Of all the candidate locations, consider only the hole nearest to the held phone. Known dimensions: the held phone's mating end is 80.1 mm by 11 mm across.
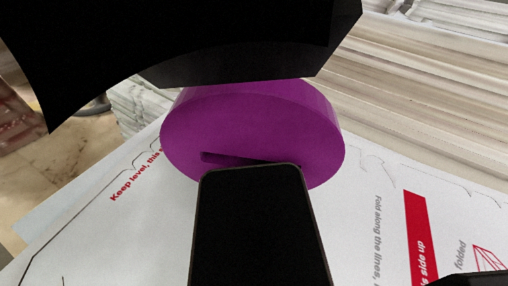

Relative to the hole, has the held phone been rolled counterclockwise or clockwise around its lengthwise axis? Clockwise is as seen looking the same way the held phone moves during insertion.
counterclockwise
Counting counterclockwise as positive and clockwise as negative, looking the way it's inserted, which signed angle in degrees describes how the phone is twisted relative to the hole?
10°
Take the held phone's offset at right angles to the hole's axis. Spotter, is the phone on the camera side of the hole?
Yes
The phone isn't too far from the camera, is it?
No, it isn't.
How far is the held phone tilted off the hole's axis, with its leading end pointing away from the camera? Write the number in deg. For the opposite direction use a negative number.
1
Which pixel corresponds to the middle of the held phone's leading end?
(250, 167)
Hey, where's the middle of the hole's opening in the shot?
(250, 163)
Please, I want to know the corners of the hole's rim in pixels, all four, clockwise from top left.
(199, 151), (302, 165), (296, 175), (201, 161)
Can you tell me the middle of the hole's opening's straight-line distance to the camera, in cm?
15.8 cm
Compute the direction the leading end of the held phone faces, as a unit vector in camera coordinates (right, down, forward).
[-0.08, -0.78, 0.62]
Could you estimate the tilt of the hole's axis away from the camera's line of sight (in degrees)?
59
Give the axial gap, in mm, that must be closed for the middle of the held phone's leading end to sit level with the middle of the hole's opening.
6.4 mm
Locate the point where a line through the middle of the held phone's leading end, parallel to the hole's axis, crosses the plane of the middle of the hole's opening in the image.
(250, 160)
